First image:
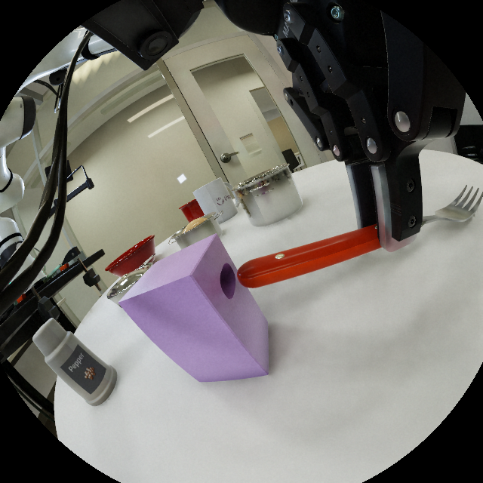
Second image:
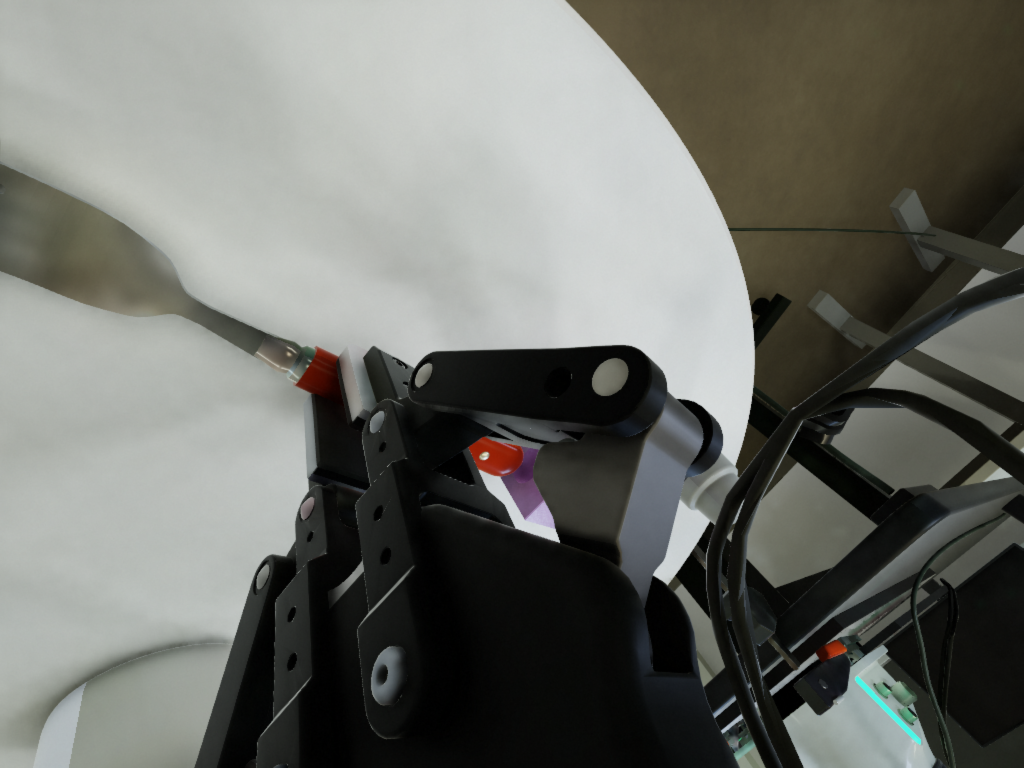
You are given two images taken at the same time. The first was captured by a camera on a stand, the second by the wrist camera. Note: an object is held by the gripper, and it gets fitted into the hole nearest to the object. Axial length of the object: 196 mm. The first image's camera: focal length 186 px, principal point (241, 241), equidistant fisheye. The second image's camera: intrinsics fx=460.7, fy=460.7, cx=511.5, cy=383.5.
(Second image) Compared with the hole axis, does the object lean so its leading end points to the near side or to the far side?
near side
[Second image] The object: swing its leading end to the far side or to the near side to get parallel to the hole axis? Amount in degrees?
11 degrees to the far side
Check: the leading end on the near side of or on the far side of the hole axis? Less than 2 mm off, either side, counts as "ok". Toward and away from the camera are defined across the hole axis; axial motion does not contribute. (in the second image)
far side
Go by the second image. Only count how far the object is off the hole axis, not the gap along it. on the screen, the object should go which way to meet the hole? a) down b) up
b
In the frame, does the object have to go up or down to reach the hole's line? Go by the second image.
It has to go up in the frame.
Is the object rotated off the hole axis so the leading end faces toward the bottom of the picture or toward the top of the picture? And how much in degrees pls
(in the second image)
1 degree down
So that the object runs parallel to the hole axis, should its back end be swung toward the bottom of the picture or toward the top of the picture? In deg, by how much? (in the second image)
1 degree down
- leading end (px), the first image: (237, 277)
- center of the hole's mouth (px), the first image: (228, 279)
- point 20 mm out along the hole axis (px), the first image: (273, 262)
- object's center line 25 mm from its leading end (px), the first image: (293, 263)
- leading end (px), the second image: (517, 464)
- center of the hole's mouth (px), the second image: (531, 462)
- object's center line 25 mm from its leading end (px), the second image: (471, 443)
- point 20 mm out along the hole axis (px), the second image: (501, 449)
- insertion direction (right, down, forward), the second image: [0.60, 0.37, 0.71]
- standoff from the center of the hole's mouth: 2 mm
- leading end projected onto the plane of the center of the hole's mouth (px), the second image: (521, 465)
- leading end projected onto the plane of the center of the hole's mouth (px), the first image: (232, 278)
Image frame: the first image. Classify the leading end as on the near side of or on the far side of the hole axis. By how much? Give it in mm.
5 mm to the far side
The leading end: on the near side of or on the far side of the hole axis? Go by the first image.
far side
